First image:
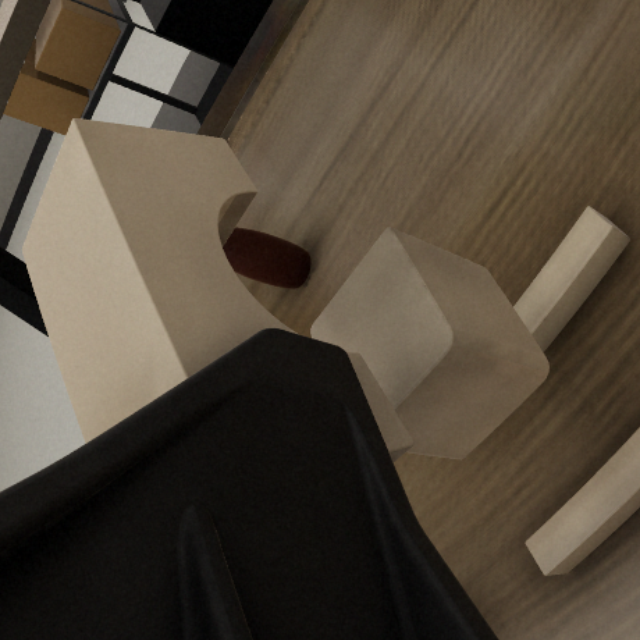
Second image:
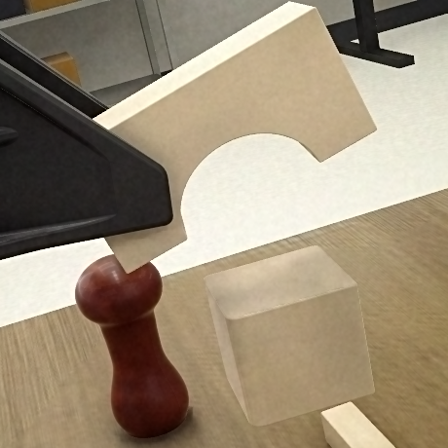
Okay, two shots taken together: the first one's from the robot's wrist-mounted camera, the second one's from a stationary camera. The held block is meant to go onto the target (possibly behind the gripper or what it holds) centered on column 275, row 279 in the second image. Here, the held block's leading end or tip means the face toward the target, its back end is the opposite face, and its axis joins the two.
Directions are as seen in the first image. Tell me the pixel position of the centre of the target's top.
[372, 333]
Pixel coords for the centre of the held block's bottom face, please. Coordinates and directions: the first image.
[261, 329]
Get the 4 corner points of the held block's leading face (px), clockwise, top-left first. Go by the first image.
[224, 137], [416, 444], [301, 538], [159, 252]
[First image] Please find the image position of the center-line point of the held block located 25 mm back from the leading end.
[123, 337]
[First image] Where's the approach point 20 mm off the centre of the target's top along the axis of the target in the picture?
[282, 307]
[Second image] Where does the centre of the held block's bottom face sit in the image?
[242, 188]
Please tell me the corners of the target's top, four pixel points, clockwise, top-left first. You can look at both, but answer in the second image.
[202, 275], [319, 242], [357, 283], [226, 321]
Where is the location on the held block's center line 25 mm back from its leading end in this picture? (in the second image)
[187, 92]
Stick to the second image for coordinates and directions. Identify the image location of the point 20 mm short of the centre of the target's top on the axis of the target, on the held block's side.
[259, 200]
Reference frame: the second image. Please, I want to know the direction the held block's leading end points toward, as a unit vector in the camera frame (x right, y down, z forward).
[0.50, 0.81, 0.32]
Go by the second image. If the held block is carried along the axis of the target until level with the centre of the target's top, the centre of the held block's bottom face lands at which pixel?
[261, 277]
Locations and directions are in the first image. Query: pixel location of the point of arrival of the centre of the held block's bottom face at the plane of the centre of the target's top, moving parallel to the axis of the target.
[366, 356]
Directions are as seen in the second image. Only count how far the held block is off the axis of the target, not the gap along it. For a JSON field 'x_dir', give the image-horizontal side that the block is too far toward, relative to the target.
left
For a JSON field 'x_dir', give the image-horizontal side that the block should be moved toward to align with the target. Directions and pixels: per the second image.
right
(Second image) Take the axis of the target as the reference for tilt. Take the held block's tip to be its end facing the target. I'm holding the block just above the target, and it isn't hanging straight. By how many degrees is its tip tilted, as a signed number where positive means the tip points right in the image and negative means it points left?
17°
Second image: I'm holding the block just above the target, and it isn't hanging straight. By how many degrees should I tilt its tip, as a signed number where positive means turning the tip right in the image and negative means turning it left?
-17°
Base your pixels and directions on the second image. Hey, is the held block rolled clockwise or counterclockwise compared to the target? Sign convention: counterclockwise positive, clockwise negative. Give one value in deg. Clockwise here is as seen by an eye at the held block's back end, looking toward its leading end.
-5
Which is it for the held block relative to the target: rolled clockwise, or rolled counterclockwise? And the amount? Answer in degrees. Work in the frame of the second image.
Clockwise, 5 deg
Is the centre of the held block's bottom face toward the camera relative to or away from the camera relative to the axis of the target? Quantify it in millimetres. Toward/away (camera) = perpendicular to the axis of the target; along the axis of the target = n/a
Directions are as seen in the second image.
Away, 3 mm
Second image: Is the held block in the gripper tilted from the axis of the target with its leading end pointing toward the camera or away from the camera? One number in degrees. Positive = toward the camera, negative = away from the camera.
+2
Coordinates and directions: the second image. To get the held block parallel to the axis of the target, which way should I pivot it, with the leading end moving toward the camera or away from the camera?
Away
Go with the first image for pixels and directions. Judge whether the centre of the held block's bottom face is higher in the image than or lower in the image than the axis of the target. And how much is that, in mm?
Lower, 4 mm
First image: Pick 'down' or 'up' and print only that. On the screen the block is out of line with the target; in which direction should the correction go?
up
